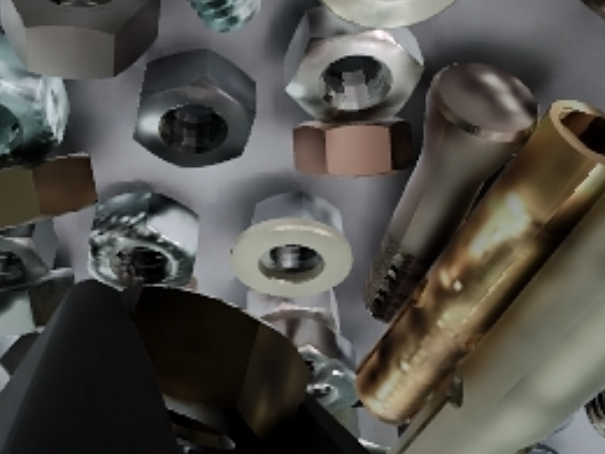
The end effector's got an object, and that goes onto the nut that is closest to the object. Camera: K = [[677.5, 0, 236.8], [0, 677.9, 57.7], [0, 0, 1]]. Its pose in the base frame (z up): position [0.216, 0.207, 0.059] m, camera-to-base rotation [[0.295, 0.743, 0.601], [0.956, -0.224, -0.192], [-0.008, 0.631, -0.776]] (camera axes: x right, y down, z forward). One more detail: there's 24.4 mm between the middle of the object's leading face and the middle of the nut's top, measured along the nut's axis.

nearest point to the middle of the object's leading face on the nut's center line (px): (175, 344)
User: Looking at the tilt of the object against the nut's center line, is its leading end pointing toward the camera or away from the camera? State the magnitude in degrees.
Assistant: toward, 12 degrees
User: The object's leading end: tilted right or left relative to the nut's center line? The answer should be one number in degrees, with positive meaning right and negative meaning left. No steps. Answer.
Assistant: 16
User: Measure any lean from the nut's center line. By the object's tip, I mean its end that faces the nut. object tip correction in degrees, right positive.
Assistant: -16
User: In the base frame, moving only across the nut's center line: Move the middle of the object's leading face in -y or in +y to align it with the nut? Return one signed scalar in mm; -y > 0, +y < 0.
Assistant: 3.3
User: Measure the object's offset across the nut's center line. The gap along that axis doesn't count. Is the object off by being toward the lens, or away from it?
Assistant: Toward the lens, 2.8 mm.
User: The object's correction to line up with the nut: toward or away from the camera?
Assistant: Away
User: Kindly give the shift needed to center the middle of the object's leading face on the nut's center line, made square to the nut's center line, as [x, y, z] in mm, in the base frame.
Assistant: [1.7, -3.3, 0.0]
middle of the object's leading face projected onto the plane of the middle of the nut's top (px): (216, 112)
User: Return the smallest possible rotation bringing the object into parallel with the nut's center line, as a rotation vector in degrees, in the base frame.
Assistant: [-19, -5, 0]
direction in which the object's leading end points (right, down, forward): [0.29, -0.73, 0.62]
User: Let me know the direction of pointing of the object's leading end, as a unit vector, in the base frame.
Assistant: [-0.09, 0.32, -0.94]
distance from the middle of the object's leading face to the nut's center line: 3.7 mm
